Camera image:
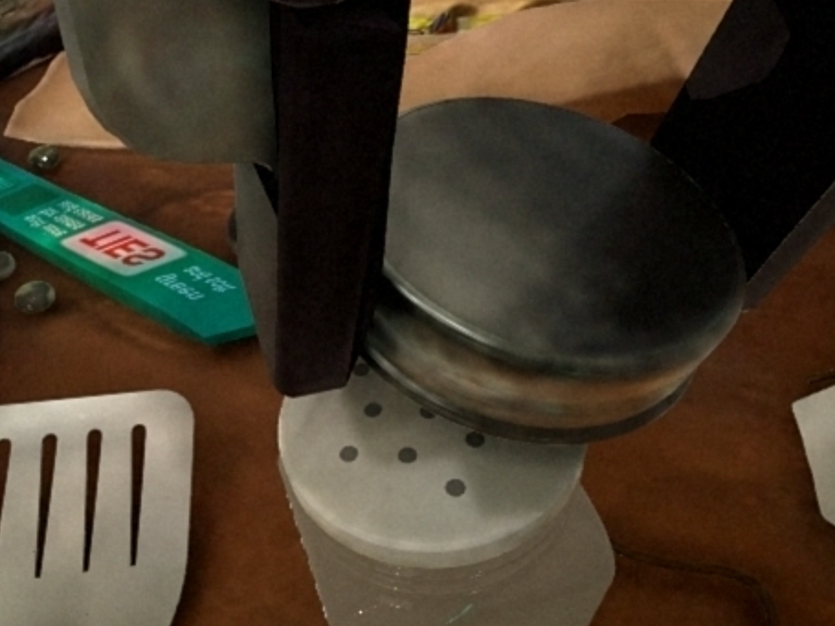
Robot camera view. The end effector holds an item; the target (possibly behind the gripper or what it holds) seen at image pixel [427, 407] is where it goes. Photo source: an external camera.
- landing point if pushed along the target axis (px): [502, 351]
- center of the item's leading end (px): [508, 286]
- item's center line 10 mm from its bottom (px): [541, 217]
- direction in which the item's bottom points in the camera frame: [-0.11, 0.55, 0.83]
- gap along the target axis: 11.3 mm
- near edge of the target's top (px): [415, 549]
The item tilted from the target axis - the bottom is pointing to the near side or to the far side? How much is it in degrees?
far side, 1°
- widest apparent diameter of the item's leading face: 386 px
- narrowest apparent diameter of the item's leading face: 260 px
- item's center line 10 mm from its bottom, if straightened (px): [516, 214]
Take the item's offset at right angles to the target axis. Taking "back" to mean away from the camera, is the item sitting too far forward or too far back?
too far back
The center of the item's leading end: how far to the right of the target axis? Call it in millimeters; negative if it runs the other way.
9.3
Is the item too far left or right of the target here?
right
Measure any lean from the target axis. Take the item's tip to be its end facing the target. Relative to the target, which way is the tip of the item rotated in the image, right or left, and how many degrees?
Left, 15 degrees
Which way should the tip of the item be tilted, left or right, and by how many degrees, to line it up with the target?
Right, 15 degrees
